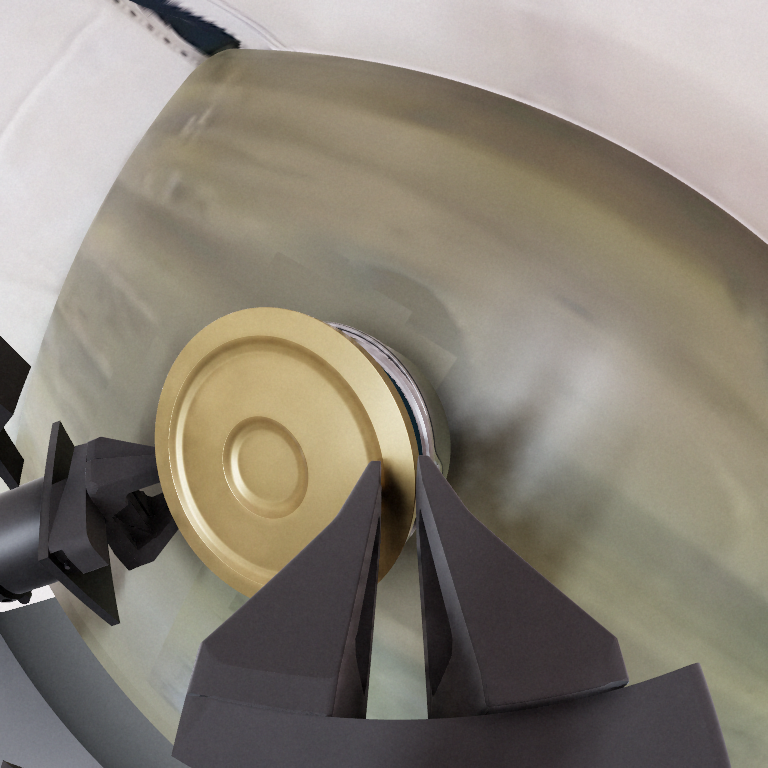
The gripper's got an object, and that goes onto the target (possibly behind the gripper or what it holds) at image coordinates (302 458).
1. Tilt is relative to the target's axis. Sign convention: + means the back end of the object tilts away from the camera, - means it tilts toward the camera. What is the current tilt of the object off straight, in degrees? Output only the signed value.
+3
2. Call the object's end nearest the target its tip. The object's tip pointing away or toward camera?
toward
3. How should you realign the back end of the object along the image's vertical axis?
Tilt it up
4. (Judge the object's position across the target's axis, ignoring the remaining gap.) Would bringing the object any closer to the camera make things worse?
No
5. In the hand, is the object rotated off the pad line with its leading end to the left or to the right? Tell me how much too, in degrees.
17° right
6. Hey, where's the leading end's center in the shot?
[271, 465]
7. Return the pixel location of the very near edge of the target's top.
[429, 431]
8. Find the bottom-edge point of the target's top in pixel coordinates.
[331, 581]
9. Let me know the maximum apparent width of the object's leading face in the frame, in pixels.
295
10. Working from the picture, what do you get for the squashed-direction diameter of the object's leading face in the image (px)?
241
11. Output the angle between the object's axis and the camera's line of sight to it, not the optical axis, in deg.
37
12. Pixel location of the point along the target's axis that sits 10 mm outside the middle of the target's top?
[290, 460]
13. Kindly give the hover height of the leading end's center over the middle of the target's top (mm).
22
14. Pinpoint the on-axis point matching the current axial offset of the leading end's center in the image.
[274, 464]
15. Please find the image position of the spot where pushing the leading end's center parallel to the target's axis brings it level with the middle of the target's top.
[300, 459]
